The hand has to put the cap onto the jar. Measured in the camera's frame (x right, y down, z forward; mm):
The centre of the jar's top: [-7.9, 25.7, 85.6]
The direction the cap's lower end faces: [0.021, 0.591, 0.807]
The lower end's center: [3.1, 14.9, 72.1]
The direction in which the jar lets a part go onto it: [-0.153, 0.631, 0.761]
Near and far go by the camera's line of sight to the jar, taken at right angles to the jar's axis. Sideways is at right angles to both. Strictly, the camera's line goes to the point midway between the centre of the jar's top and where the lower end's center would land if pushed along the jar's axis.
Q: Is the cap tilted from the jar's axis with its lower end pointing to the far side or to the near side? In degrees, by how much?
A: far side, 5.9°
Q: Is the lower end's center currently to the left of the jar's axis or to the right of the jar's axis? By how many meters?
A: right, 0.0081 m
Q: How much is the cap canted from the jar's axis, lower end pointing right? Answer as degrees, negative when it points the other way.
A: 8.8
